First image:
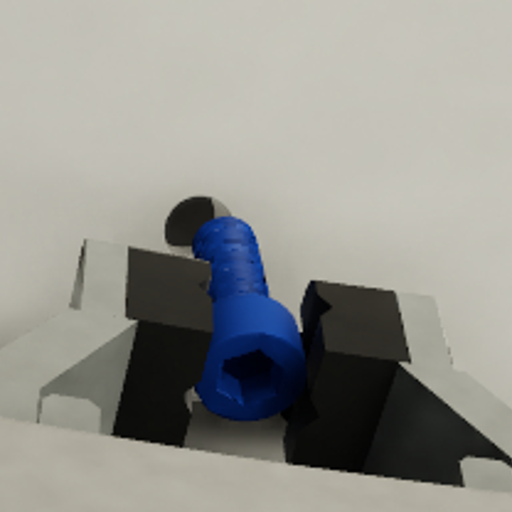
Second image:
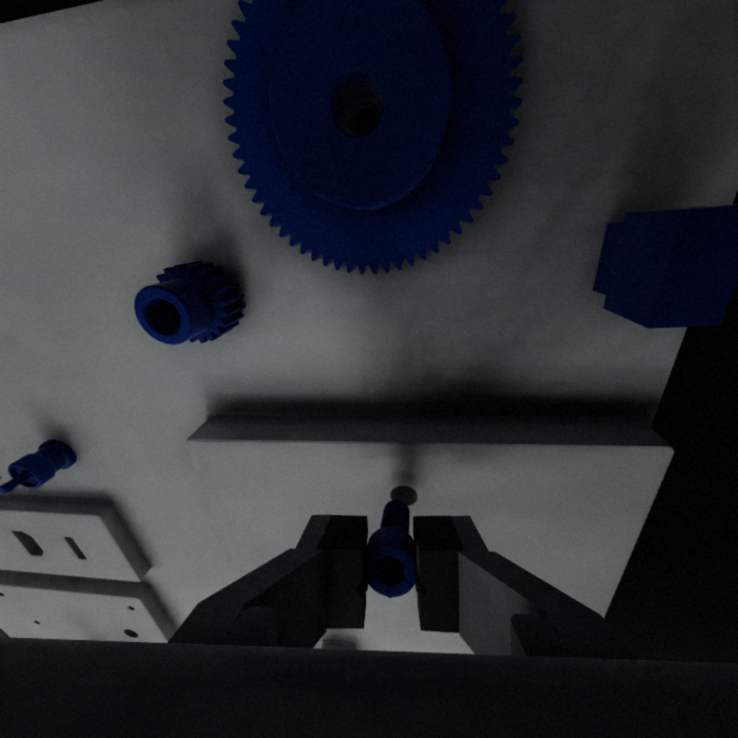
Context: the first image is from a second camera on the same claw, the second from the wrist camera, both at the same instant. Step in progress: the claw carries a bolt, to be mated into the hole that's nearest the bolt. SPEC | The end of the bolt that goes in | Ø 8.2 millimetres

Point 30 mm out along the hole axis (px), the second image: (401, 591)
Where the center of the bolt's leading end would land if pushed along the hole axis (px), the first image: (215, 235)
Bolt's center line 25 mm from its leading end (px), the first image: (247, 363)
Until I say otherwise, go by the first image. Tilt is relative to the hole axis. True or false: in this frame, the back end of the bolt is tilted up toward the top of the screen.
False
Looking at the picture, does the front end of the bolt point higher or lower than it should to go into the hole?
higher
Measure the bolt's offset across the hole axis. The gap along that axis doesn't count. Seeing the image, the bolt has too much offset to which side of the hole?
The right
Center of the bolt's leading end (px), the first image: (224, 244)
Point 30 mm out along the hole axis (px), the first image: (243, 275)
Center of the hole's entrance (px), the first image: (199, 231)
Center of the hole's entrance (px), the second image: (404, 496)
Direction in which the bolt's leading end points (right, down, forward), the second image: [0.15, -0.03, 0.99]
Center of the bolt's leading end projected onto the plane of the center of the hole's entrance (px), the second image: (397, 495)
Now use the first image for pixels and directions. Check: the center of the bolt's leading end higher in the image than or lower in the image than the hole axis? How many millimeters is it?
Lower, 0.6 mm
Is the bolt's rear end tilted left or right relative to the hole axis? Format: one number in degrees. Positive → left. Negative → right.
3
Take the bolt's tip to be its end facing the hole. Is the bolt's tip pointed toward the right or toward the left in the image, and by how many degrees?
Toward the right, 3°
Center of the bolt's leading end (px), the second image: (396, 511)
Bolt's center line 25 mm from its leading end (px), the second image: (390, 562)
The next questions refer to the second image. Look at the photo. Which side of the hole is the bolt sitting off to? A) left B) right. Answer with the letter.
A
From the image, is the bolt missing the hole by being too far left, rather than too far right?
Yes
